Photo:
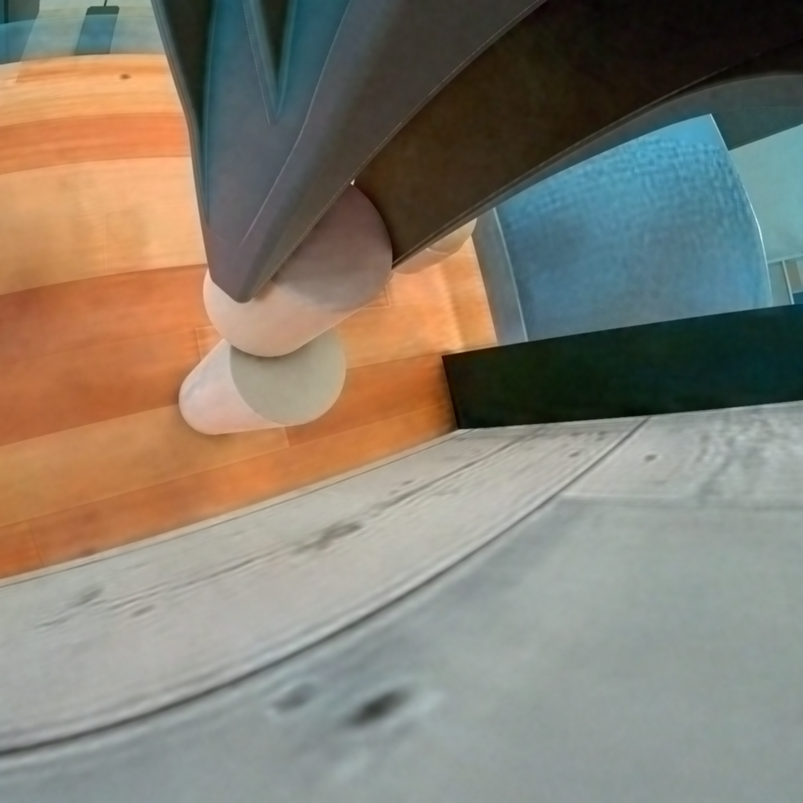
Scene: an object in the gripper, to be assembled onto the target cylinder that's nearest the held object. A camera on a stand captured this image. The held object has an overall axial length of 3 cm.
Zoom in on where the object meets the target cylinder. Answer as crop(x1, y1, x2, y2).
crop(50, 80, 470, 500)
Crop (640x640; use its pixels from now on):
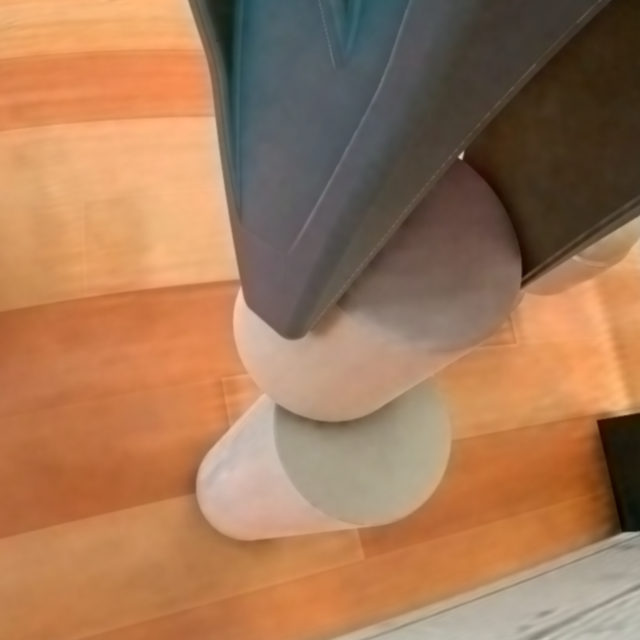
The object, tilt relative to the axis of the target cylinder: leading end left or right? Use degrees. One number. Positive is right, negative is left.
-0.8
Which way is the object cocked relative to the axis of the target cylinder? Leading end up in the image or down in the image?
down
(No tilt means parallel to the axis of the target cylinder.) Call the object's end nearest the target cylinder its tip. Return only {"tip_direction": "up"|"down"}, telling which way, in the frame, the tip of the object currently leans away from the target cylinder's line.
{"tip_direction": "down"}
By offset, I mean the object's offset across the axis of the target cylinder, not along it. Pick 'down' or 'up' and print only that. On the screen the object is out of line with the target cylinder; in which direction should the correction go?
down
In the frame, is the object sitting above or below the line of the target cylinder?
Above
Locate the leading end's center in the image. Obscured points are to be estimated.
(327, 327)
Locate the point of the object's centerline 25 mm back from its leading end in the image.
(403, 249)
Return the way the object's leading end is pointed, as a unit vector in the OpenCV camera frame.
[-0.62, 0.16, 0.77]
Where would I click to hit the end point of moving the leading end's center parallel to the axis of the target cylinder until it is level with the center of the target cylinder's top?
(323, 331)
